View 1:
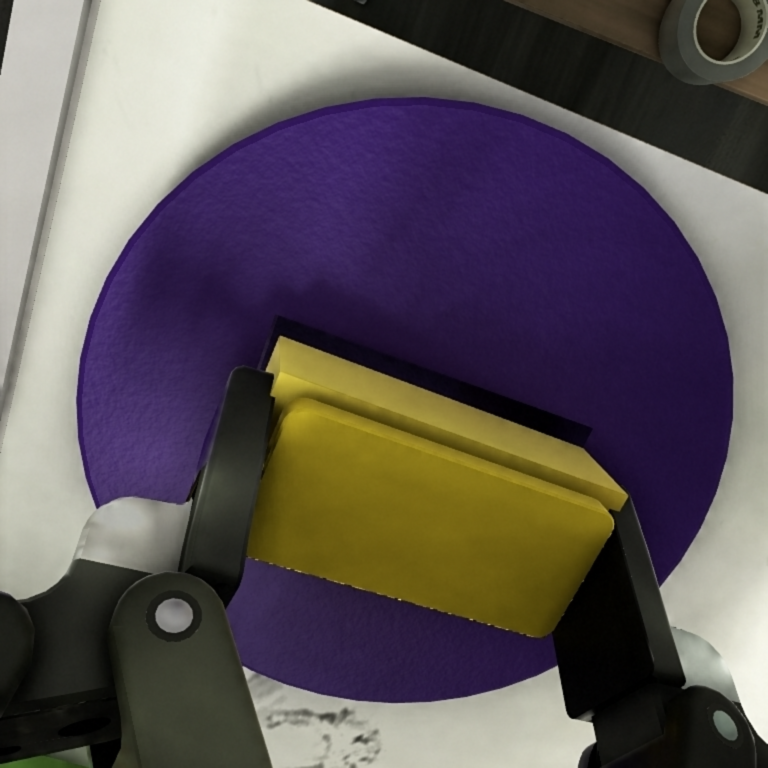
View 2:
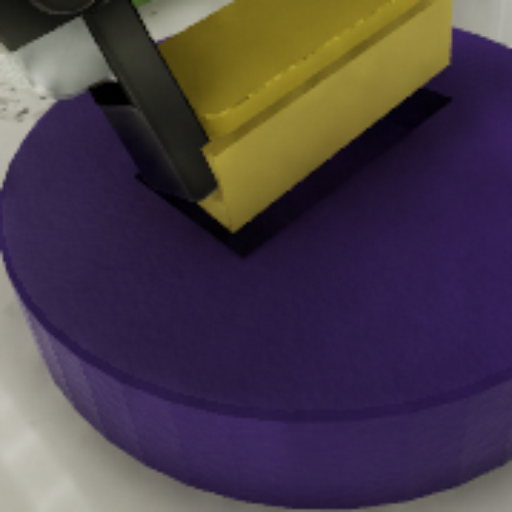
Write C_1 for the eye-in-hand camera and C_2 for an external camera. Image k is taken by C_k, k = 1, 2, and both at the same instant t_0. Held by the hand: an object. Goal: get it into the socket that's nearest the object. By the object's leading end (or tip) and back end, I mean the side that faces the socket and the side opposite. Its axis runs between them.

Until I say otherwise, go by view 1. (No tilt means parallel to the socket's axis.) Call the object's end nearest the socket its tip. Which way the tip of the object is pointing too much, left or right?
It points too much to the left.
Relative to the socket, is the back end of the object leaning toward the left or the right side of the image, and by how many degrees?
Toward the right side, 7 degrees
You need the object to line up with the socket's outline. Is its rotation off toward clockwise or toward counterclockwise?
It's off toward clockwise.
